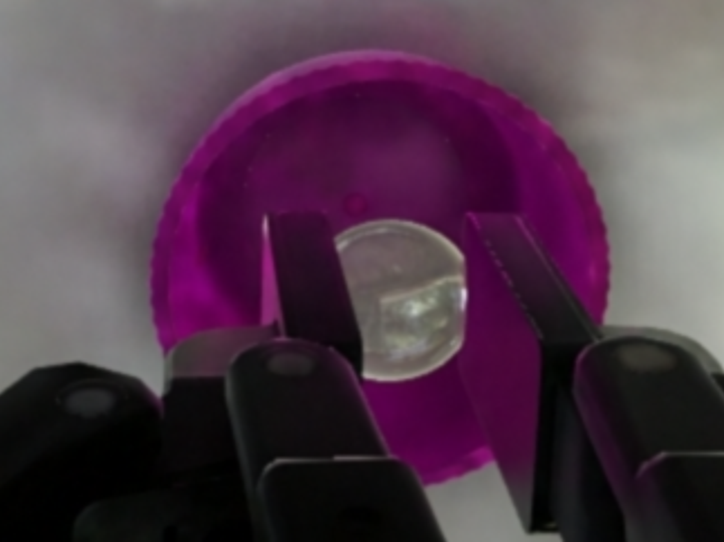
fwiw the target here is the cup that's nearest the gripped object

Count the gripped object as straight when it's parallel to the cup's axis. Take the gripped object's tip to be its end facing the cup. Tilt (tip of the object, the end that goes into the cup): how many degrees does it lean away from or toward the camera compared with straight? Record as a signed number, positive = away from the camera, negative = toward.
-3.4°

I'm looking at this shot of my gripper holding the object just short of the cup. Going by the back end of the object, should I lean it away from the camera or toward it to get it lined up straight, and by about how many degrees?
Toward the camera, 3.4°

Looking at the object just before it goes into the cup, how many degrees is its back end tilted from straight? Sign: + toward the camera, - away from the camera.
-3.4°
